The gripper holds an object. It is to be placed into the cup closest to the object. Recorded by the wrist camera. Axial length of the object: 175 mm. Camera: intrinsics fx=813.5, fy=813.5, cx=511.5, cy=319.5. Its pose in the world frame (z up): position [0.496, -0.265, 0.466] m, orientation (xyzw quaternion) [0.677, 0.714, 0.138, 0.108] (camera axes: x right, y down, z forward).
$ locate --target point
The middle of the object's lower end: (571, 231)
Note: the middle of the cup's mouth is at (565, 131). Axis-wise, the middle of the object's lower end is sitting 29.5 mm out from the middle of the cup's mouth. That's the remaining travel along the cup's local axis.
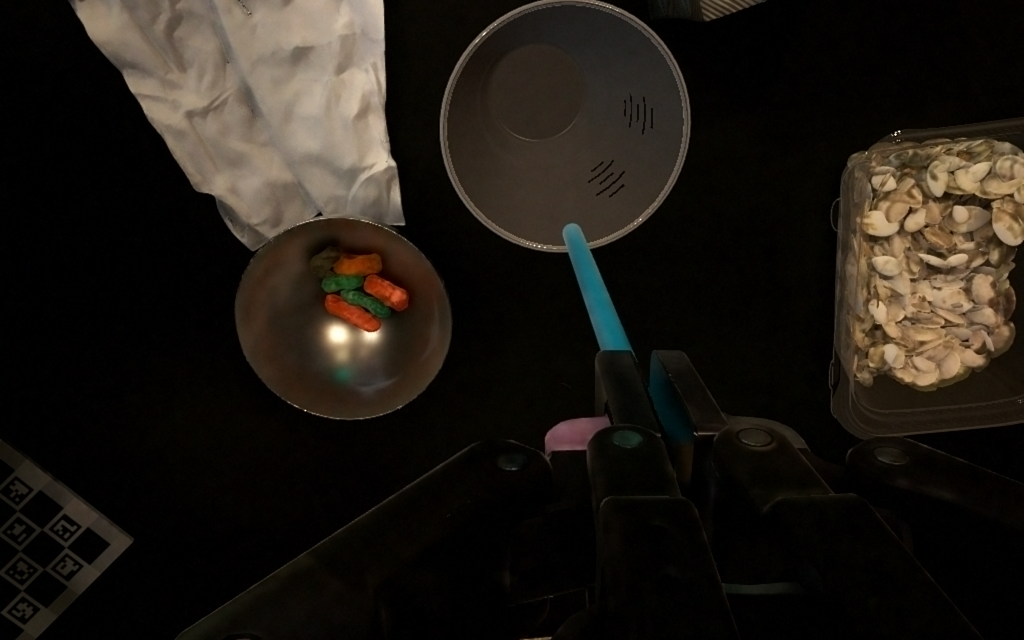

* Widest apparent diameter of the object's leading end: 19 px
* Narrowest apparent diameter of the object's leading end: 18 px
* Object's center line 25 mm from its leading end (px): (578, 250)
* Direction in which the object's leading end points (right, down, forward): [-0.03, -0.36, 0.93]
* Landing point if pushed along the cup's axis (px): (564, 214)
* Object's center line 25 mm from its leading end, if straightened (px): (579, 249)
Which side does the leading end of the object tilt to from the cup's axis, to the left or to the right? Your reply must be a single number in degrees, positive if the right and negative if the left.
0
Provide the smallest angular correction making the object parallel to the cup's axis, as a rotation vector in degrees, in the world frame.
[0, -1, 0]
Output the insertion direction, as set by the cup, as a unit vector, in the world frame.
[0.00, 0.00, -1.00]
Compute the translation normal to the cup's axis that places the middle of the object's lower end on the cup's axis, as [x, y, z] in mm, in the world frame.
[-32.6, -2.1, 0.0]
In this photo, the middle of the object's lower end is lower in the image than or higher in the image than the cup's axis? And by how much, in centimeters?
3.27 cm lower
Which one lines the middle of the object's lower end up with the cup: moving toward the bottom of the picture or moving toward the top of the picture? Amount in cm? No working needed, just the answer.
3.27 cm up
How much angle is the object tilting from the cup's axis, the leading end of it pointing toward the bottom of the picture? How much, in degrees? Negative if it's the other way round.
-1
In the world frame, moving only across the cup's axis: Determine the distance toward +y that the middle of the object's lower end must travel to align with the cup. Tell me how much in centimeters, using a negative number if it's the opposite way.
-0.21
